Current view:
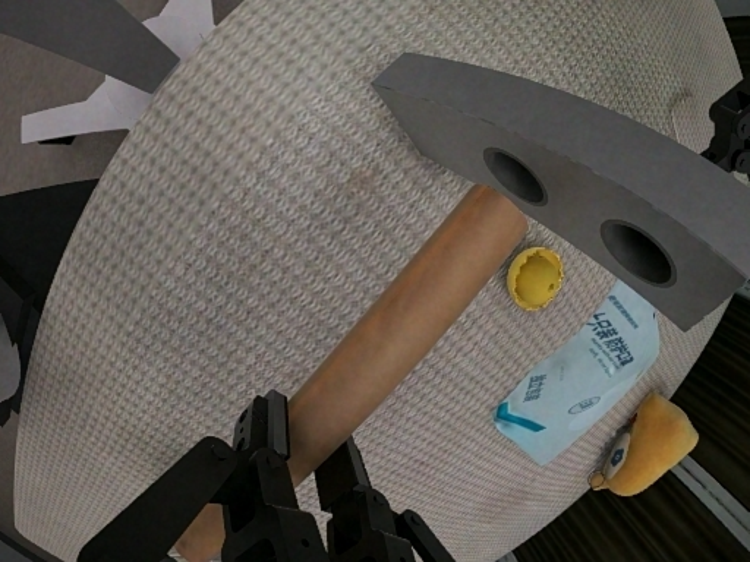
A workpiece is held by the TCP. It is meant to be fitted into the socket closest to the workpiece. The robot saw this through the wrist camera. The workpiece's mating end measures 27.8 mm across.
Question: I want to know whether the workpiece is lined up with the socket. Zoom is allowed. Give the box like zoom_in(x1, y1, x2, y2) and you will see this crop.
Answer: zoom_in(310, 120, 610, 420)
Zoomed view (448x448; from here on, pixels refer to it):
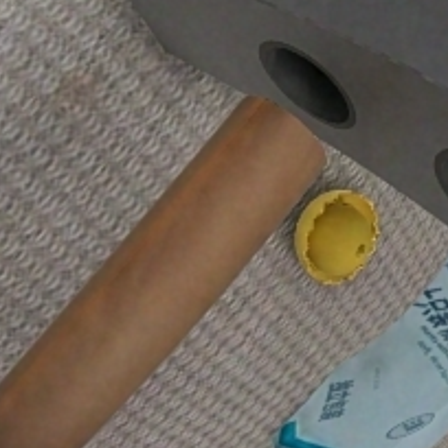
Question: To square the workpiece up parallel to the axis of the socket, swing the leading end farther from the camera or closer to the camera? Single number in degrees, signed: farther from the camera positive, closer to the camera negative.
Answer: -2
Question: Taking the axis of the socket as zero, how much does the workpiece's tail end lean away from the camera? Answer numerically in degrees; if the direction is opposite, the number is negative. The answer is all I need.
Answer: -2
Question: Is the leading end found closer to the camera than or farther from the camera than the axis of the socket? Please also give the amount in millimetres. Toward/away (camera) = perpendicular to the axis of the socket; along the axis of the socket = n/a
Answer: 1.8 mm closer
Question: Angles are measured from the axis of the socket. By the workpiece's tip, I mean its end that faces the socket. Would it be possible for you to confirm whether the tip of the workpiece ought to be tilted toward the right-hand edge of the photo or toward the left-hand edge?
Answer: It ought to be tilted toward the right-hand edge.
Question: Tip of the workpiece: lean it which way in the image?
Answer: Right
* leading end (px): (284, 132)
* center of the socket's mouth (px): (306, 86)
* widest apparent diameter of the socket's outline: 106 px
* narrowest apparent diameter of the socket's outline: 40 px
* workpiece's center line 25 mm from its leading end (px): (225, 204)
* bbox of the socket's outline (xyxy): [265, 47, 349, 123]
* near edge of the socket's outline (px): (319, 68)
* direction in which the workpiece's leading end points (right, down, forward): [0.64, -0.76, -0.06]
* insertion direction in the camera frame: [0.66, -0.74, -0.10]
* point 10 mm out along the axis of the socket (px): (284, 111)
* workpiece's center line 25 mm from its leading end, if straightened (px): (222, 202)
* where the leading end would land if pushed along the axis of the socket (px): (317, 92)
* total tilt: 3°
